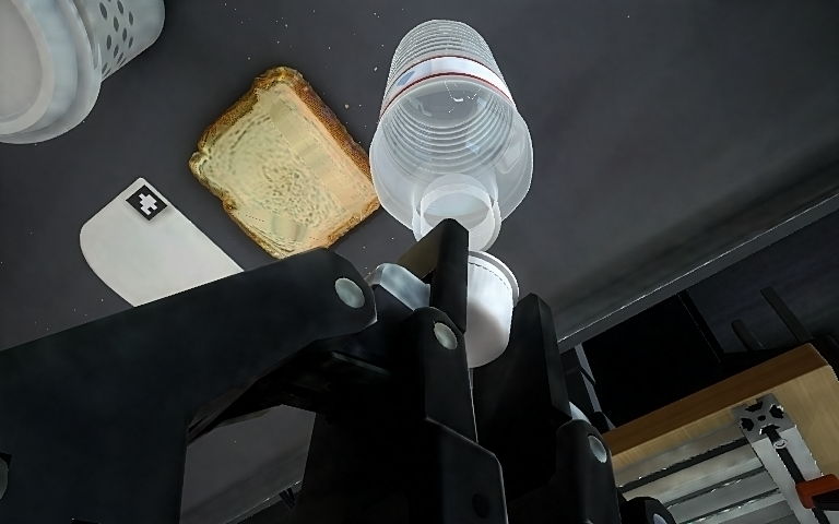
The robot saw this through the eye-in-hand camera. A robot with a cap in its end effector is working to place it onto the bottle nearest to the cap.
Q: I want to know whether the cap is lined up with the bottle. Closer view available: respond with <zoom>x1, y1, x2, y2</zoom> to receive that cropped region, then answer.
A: <zoom>380, 150, 620, 390</zoom>
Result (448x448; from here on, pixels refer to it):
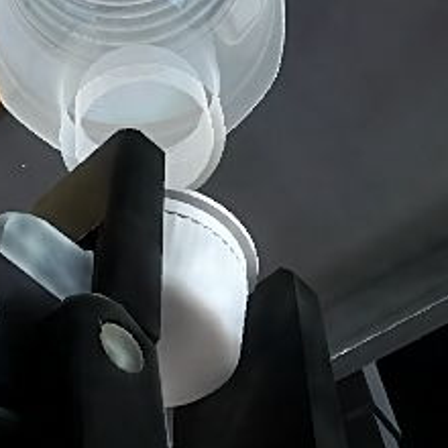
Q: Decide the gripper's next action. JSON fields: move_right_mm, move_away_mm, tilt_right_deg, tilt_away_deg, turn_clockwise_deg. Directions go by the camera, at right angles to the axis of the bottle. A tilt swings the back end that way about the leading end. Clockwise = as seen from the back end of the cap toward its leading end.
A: {"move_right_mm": -0.1, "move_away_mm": -2.2, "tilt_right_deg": 13, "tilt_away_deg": -6, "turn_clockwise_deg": 0}
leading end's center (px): (157, 257)
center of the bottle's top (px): (144, 143)
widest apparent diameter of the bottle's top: 138 px
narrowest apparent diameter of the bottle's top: 120 px
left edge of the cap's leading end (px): (61, 253)
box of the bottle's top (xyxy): [75, 81, 213, 201]
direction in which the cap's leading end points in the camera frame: [0.21, -0.63, 0.74]
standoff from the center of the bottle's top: 28.2 mm
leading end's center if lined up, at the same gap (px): (155, 245)
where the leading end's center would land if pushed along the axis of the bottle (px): (146, 155)
